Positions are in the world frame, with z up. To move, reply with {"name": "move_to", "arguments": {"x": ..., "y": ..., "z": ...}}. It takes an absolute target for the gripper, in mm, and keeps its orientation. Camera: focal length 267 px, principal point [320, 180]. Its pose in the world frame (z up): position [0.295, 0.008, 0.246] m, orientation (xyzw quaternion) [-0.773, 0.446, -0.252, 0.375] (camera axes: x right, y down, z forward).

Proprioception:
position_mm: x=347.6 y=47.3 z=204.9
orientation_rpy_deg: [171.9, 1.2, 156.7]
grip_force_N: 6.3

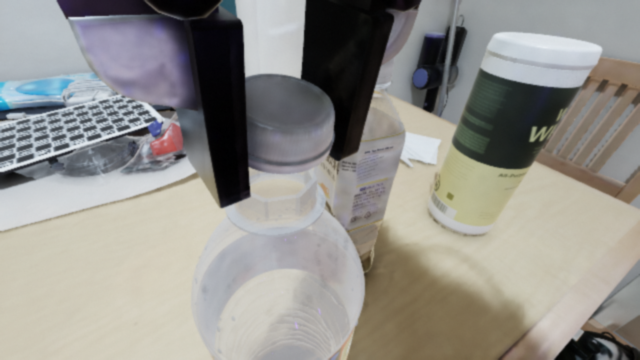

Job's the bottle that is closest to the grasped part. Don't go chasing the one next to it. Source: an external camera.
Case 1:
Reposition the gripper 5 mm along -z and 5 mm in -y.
{"name": "move_to", "arguments": {"x": 347.6, "y": 42.3, "z": 199.9}}

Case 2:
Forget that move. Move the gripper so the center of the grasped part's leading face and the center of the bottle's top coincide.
{"name": "move_to", "arguments": {"x": 346.2, "y": 48.0, "z": 193.1}}
